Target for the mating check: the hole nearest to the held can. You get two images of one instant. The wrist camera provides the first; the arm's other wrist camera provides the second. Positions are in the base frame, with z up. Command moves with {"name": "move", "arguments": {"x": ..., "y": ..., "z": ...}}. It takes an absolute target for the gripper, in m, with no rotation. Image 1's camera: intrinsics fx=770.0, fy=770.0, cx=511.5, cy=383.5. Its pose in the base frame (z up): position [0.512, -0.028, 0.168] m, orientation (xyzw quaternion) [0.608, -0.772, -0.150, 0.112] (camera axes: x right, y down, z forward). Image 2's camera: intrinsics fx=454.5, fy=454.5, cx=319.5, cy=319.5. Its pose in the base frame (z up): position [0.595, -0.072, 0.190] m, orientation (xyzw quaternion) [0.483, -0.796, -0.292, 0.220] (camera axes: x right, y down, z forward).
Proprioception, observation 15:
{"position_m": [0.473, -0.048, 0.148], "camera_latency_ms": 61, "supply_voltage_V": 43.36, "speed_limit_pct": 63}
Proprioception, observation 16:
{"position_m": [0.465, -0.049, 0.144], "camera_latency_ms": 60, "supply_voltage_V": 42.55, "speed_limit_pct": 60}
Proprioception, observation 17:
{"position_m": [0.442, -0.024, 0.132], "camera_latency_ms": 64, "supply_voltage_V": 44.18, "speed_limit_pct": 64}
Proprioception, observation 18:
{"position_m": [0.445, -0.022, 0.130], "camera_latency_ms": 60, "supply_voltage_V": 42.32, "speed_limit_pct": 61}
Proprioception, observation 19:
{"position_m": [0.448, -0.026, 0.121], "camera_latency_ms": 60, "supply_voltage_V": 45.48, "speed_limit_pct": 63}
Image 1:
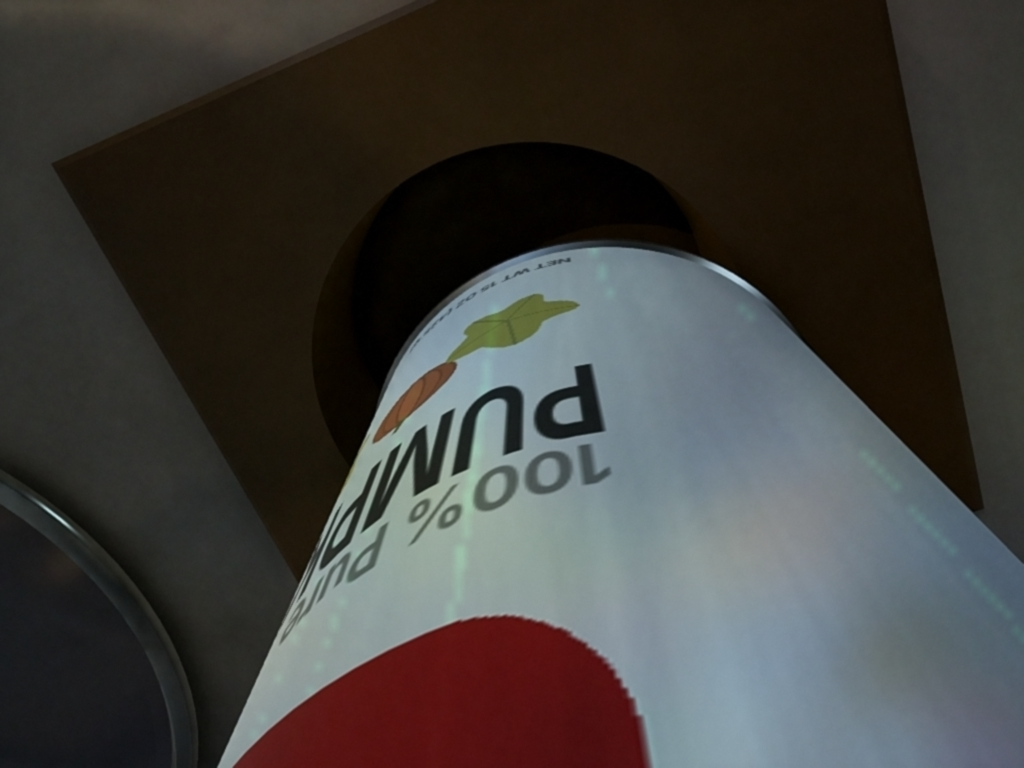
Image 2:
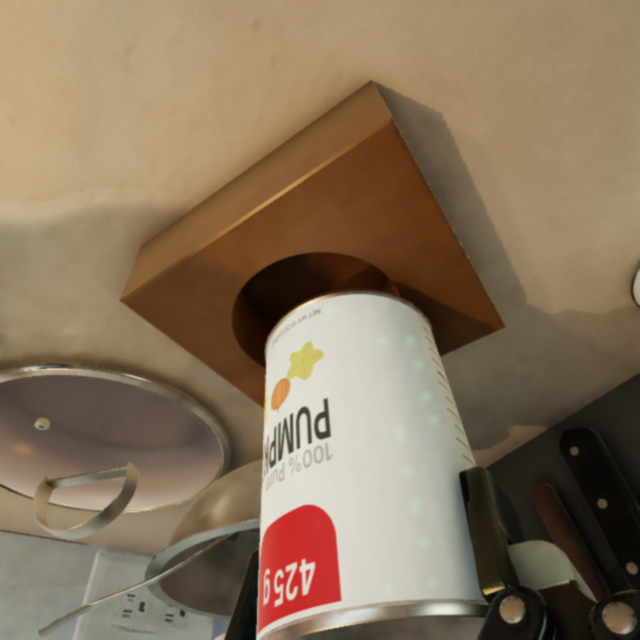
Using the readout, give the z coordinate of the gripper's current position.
0.121 m

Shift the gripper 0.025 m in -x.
{"name": "move", "arguments": {"x": 0.423, "y": -0.026, "z": 0.121}}

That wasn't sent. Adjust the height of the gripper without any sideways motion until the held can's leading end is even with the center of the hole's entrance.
{"name": "move", "arguments": {"x": 0.448, "y": -0.026, "z": 0.112}}

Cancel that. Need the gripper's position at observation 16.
[0.465, -0.049, 0.144]
